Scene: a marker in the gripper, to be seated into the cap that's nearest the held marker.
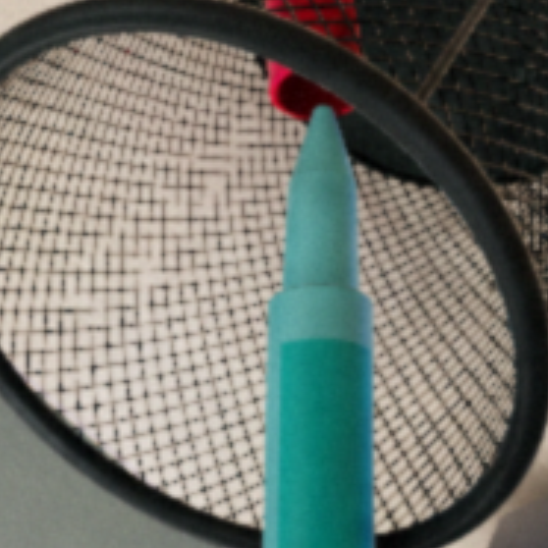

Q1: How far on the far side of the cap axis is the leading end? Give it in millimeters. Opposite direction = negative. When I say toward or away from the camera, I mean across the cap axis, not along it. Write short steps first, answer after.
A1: Leading end at (323, 108), cap at (319, 91)
Gap along the axis ≈ 3.3 mm
Pushed straight in, it lands at (321, 93)
Its miss has a component of 1.6 px further from the camera
Scale that way ≈ 3.67 px/mm
Offset = 1.6 / 3.67 = 0.4 mm
Final answer: 0.4
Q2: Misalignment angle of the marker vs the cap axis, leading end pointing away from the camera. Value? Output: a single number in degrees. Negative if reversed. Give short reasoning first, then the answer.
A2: If it were straight, the marker would be seen about 52° from end-on
It's seen about 58° from end-on
Its rear end leans 58 - 52 = 6° further from the camera, so its leading end points nearer to the camera
Final answer: -6
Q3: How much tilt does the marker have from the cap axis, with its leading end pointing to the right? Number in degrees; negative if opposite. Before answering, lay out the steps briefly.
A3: Leading end at (323, 108)
50 mm back along its center line: (319, 395)
If it were straight, that would be at (355, 382)
The difference has a component of 37.6 px to the left
At about 6.85 px/mm, that's 37.6 / 6.85 = 5.5 mm
Its rear end leans asin(5.5 / 50) = 6° that way, so its leading end points to the right
Final answer: 6
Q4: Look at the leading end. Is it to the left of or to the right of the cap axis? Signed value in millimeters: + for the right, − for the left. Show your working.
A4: Leading end at (323, 108), cap at (319, 91)
Gap along the axis ≈ 3.3 mm
Pushed straight in, it lands at (321, 93)
Its miss has a component of 2.1 px to the right
Scale that way ≈ 6.11 px/mm
Offset = 2.1 / 6.11 = 0.3 mm
Final answer: 0.3
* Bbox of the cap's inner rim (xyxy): [277, 65, 361, 116]
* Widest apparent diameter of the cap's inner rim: 84 px
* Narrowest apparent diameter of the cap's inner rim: 51 px
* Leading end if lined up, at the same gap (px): (321, 107)
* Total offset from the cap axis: 0.5 mm
